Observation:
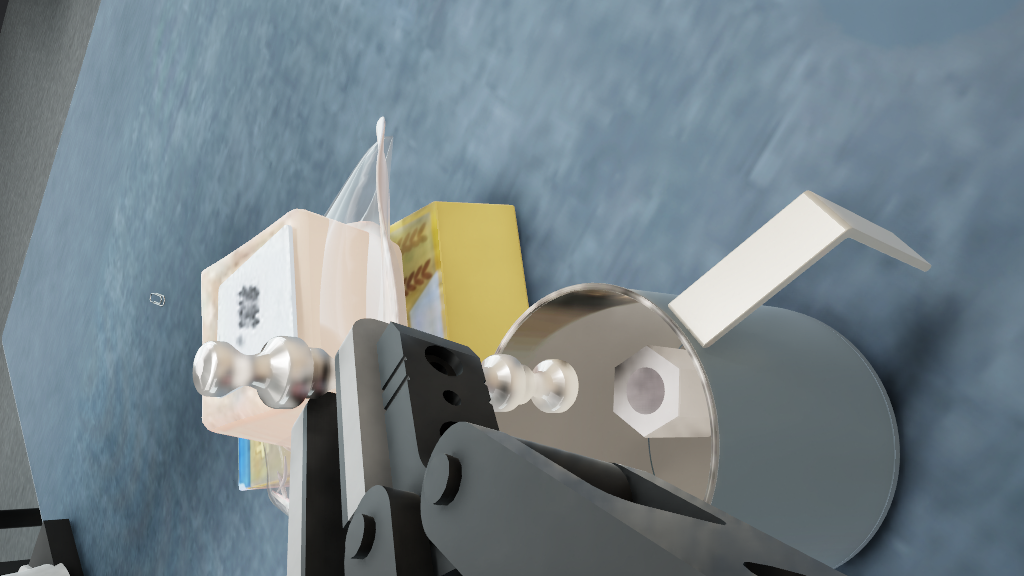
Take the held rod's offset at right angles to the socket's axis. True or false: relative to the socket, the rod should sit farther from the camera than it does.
True

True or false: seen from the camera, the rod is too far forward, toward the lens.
True
